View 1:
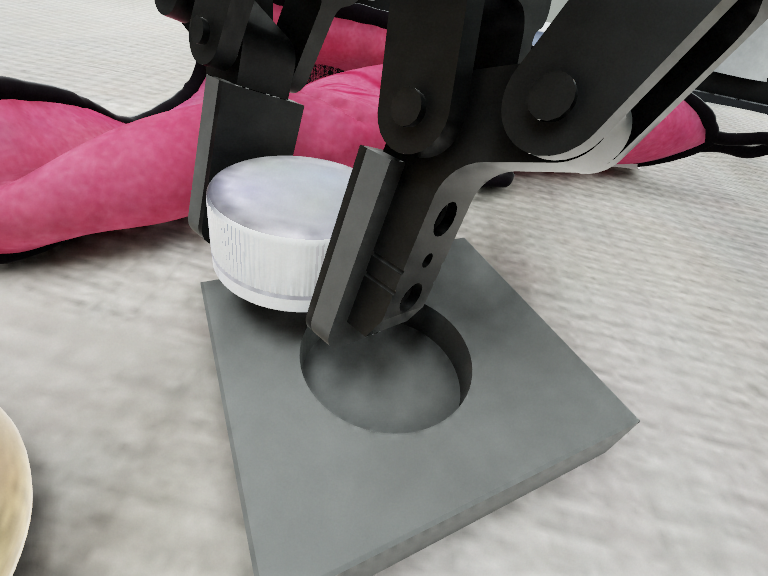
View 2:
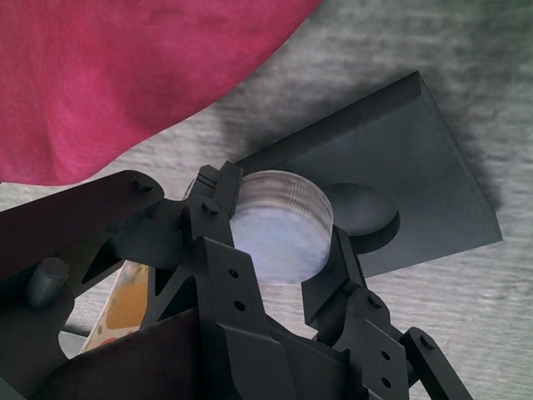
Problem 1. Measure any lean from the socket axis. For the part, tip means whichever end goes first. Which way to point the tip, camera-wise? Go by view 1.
Away from the camera.

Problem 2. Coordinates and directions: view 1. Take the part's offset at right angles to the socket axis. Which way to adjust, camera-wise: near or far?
Near.

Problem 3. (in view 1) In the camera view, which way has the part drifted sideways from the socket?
To the left

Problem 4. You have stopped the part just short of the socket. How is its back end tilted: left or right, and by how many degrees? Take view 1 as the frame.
Right, 2°

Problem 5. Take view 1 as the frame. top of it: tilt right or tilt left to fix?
left
